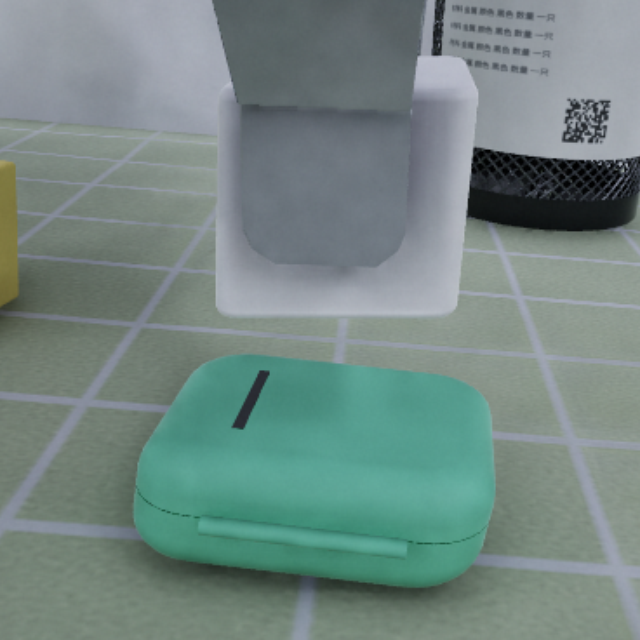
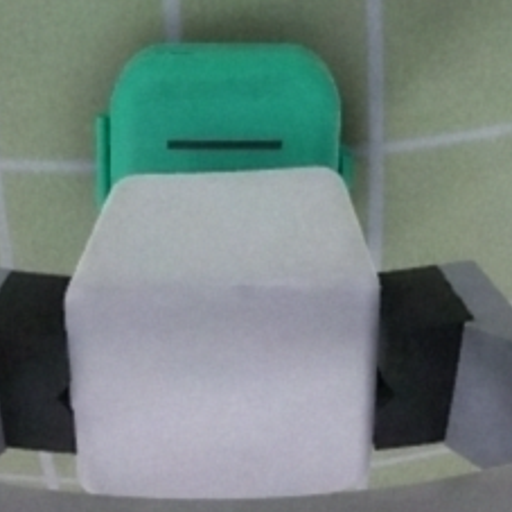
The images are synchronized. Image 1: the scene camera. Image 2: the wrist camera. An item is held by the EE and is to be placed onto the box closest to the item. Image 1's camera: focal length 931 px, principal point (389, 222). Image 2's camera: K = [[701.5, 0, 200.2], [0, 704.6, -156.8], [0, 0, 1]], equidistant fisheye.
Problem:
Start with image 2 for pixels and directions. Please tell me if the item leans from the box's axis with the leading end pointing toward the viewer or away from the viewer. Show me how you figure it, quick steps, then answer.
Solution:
If it were straight, the item would be seen about 31° from end-on
It's seen about 25° from end-on
Its back end leans 31 - 25 = 6° toward the viewer, so its leading end points away from the viewer
Final answer: Away
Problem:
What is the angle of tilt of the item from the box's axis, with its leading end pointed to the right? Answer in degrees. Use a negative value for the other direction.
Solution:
1
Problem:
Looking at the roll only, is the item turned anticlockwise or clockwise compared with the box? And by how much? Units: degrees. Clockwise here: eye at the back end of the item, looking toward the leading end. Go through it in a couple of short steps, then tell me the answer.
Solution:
Across its leading end, its midline runs from (113, 273) to (341, 264)
Matched to the box, that would run from (113, 268) to (341, 268)
So it's rolled about 2° anticlockwise
Final answer: 2° anticlockwise
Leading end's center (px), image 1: (342, 278)
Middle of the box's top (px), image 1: (332, 405)
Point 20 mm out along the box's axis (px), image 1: (341, 283)
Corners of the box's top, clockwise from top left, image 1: (212, 343), (479, 372), (486, 485), (148, 447)
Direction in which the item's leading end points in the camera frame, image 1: [0.01, 0.96, 0.29]
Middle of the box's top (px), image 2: (224, 211)
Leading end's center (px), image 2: (227, 272)
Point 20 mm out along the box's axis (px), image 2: (230, 268)
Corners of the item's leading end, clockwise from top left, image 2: (107, 171), (342, 162), (339, 354), (120, 363)
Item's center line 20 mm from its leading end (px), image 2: (232, 339)
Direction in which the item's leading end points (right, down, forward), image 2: [0.01, 0.17, 0.99]
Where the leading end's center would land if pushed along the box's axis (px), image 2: (222, 211)
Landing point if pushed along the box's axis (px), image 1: (332, 407)
